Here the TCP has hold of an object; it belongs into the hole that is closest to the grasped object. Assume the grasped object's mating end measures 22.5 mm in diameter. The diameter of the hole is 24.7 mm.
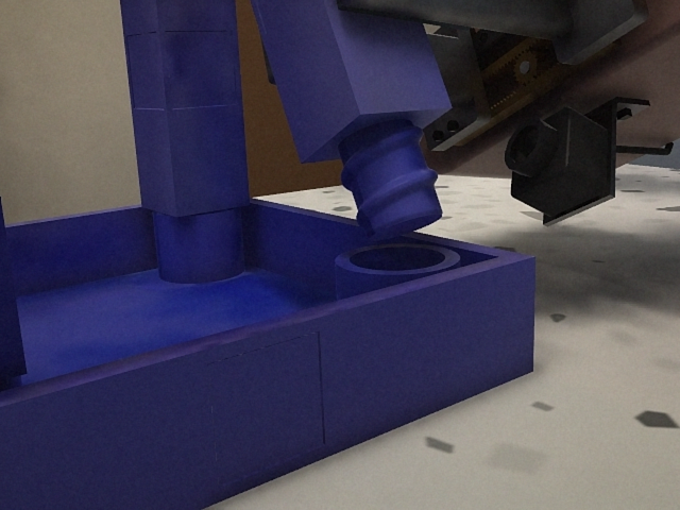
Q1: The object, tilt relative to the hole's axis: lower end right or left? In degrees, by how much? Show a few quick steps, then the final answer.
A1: Lower end at [405, 227]
50 mm back along its center line: [347, 51]
If it were straight, that would be at [400, 24]
The difference has a component of 56.2 px left
At about 3.96 px/mm, that's 56.2 / 3.96 = 14.2 mm
Its rear end leans asin(14.2 / 50) = 16° that way, so its lower end points right
So: 16° right

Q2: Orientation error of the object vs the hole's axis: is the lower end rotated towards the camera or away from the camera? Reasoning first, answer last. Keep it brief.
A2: If it were straight, the object would be seen about 78° from end-on
It's seen about 99° from end-on
Its rear end leans 99 - 78 = 21° away from the camera, so its lower end points towards the camera
So: towards

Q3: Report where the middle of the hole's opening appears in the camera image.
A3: [397, 258]

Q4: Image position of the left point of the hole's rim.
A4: [349, 259]

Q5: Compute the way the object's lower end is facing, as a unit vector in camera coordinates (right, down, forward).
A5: [0.30, 0.94, -0.15]

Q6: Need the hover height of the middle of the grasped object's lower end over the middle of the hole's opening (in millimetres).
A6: 8.5

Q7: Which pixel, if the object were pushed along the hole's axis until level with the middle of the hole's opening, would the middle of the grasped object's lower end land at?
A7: [406, 259]
